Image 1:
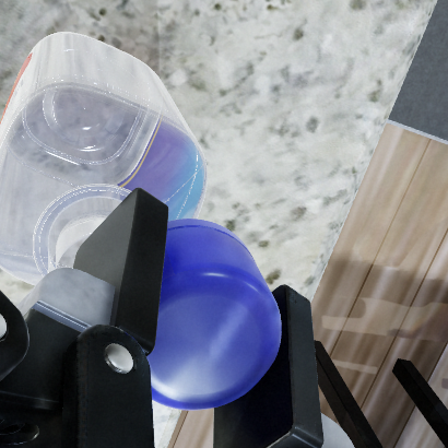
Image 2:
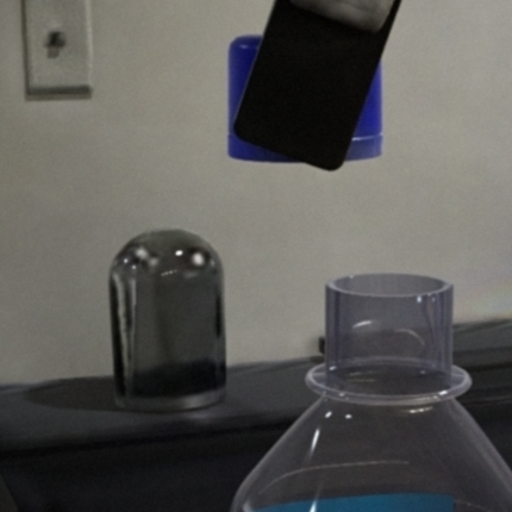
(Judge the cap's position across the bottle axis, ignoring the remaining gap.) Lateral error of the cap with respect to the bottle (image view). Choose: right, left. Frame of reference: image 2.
Left
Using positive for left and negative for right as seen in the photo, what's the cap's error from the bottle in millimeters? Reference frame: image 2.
+16.6 mm
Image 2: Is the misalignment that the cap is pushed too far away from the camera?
Yes
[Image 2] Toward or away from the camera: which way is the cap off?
Away from the camera
